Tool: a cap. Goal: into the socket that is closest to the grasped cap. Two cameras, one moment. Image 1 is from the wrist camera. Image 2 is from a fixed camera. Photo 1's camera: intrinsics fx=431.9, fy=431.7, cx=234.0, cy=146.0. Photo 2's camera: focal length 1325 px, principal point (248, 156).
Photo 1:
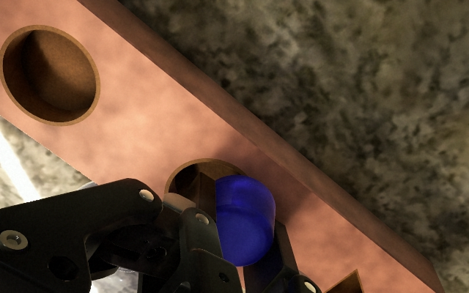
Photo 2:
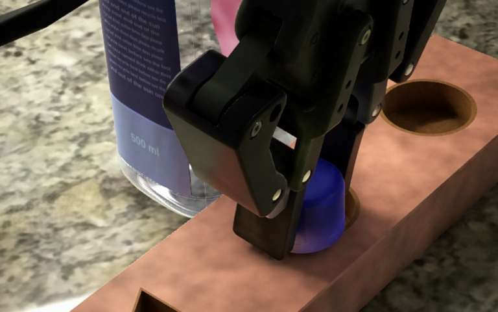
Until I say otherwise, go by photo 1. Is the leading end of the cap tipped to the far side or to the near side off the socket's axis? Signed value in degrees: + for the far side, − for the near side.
-1
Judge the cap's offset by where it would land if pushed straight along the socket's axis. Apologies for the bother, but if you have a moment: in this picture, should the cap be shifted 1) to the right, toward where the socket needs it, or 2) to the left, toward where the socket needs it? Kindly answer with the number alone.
2
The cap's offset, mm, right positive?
11.8 mm
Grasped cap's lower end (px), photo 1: (238, 206)
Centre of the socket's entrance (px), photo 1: (210, 200)
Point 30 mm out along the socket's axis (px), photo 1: (198, 246)
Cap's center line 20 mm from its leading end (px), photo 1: (233, 237)
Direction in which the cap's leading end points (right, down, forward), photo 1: [0.10, -0.45, 0.89]
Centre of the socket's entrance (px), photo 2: (305, 205)
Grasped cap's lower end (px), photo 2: (301, 225)
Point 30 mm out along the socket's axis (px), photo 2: (306, 139)
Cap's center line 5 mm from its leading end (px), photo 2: (301, 214)
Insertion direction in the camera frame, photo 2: [0.02, 0.79, 0.61]
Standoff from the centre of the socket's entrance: 0.0006 m
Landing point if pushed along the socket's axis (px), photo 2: (301, 226)
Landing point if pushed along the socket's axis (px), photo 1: (238, 205)
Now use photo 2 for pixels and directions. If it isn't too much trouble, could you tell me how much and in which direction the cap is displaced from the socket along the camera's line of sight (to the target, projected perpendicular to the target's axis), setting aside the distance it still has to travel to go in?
11.7 mm toward the camera
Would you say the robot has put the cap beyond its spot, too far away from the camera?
No
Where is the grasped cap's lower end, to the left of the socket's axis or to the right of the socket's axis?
Left
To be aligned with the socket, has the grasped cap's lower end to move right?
Yes
